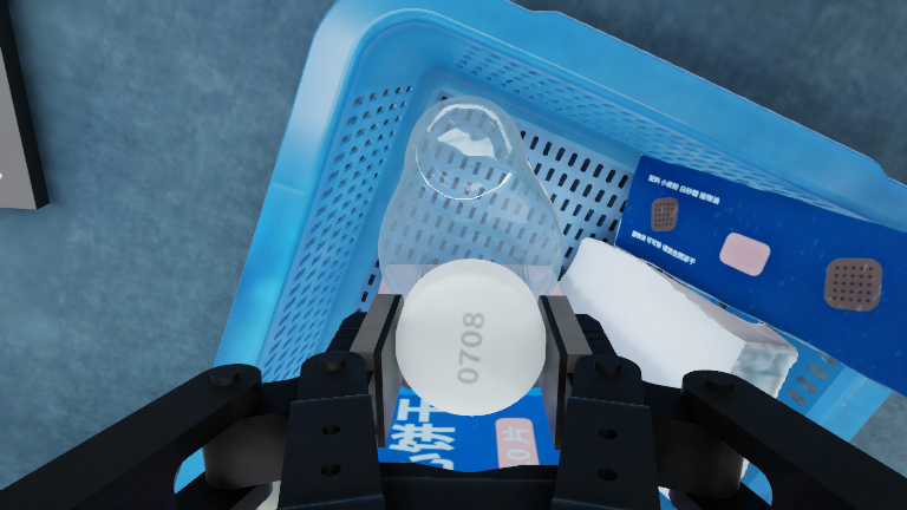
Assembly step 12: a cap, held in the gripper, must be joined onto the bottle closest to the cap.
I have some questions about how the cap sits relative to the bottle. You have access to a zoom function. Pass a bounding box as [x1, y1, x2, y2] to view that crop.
[400, 230, 590, 420]
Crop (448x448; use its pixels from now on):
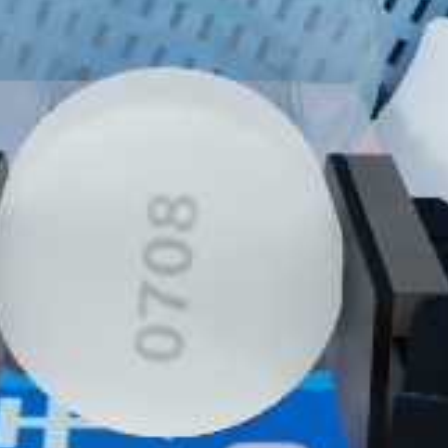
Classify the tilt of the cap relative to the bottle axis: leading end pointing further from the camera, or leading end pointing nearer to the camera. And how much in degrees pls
further, 10°
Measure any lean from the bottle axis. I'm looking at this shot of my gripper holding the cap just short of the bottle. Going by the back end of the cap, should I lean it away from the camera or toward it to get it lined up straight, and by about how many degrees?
Away from the camera, 10°
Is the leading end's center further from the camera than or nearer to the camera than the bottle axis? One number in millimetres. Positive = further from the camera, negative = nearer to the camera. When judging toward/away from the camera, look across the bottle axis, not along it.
+2.7
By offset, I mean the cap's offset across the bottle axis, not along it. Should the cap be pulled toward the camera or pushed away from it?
pulled
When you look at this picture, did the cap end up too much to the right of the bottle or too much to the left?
left
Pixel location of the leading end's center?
[165, 221]
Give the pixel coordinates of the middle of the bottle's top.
[171, 173]
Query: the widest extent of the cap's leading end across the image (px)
324 px
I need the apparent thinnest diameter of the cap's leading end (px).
305 px
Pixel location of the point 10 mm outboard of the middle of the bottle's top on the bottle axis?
[172, 218]
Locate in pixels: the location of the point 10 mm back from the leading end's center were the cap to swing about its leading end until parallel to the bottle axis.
[167, 269]
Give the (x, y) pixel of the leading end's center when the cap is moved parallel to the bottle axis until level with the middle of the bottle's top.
[164, 194]
